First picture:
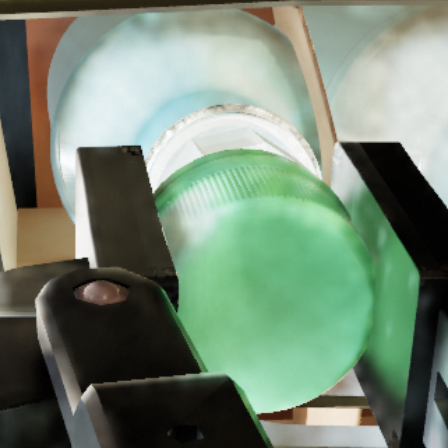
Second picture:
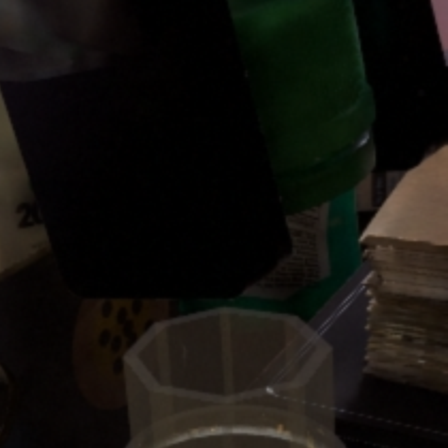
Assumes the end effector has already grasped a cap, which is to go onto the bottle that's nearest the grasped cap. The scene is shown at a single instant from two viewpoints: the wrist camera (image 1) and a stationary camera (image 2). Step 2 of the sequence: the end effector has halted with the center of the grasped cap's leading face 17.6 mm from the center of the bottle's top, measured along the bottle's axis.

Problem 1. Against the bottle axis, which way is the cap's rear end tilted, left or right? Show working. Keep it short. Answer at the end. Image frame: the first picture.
Leading end at (235, 250)
10 mm back along its center line: (250, 281)
If it were straight, that would be at (248, 269)
The difference has a component of 2.7 px right
At about 9.02 px/mm, that's 2.7 / 9.02 = 0.3 mm
Its rear end leans asin(0.3 / 10) = 2° that way, so its leading end points left
Final answer: right

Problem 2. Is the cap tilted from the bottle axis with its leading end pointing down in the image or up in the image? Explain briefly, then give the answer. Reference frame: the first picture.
Leading end at (235, 250)
10 mm back along its center line: (250, 281)
If it were straight, that would be at (248, 269)
The difference has a component of 11.9 px down in the image
At about 8.8 px/mm, that's 11.9 / 8.8 = 1.4 mm
Its rear end leans asin(1.4 / 10) = 8° that way, so its leading end points up in the image
Final answer: up

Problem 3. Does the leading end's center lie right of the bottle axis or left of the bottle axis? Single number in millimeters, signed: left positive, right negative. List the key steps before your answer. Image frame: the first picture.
Leading end at (235, 250), bottle at (248, 223)
Gap along the axis ≈ 17.6 mm
Pushed straight on, it lands at (216, 220)
Its miss has a component of 31.6 px left
Scale that way ≈ 7.74 px/mm
Offset = 31.6 / 7.74 = 4.1 mm
Final answer: 4.1
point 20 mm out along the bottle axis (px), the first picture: (273, 257)
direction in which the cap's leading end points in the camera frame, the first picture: [-0.01, -0.42, 0.91]
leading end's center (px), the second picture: (241, 184)
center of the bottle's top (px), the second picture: (224, 352)
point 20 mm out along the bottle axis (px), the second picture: (213, 177)
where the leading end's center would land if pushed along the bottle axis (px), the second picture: (250, 336)
